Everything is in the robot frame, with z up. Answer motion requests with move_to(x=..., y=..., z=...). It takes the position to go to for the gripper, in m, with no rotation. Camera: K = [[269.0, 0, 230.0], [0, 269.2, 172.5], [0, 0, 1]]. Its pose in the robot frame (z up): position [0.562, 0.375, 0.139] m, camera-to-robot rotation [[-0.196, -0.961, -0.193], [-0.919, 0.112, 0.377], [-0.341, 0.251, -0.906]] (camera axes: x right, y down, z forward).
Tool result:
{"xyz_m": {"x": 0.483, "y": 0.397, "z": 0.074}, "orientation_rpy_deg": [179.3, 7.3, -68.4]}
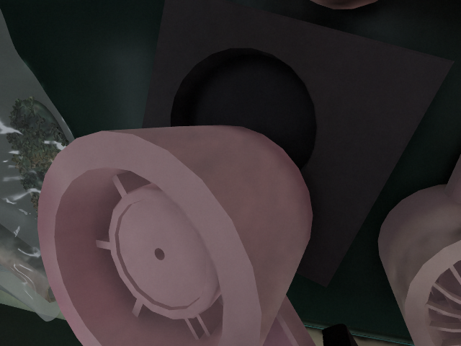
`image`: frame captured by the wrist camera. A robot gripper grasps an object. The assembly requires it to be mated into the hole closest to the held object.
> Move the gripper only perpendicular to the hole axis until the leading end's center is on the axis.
move_to(x=0.509, y=0.396, z=0.074)
